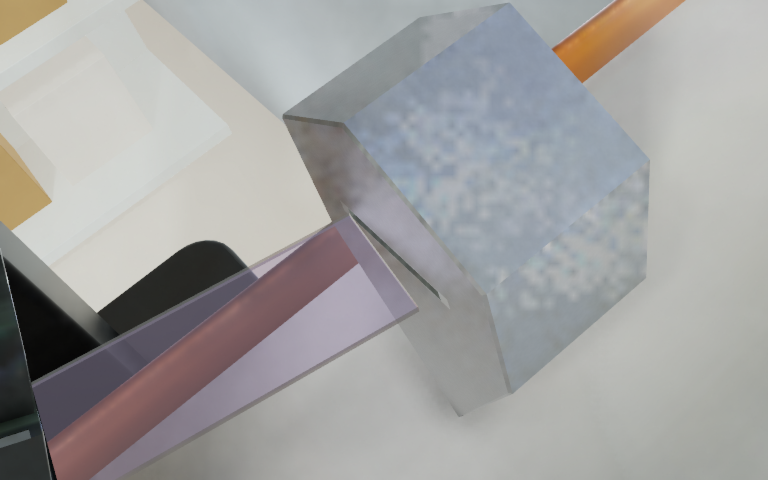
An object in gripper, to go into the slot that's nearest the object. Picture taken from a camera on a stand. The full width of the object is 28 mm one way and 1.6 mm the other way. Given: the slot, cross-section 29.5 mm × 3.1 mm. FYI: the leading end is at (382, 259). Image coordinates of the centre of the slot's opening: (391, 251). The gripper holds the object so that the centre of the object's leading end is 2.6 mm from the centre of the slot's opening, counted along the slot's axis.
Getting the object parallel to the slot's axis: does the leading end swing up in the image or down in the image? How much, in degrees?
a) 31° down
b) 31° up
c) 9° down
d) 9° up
d

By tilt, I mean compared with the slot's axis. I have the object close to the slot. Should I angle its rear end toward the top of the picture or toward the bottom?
Bottom

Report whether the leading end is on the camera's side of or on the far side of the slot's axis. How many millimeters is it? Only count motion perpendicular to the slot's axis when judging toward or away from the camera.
0.6 mm to the camera's side

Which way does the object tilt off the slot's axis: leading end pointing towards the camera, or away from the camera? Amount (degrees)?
1° towards

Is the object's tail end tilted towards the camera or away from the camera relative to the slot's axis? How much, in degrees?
1° away
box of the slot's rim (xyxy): [347, 207, 440, 300]
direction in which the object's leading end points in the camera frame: [0.86, -0.47, 0.19]
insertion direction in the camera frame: [0.77, -0.60, 0.21]
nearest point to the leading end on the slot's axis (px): (381, 259)
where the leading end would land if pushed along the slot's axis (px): (392, 251)
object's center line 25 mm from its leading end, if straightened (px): (279, 339)
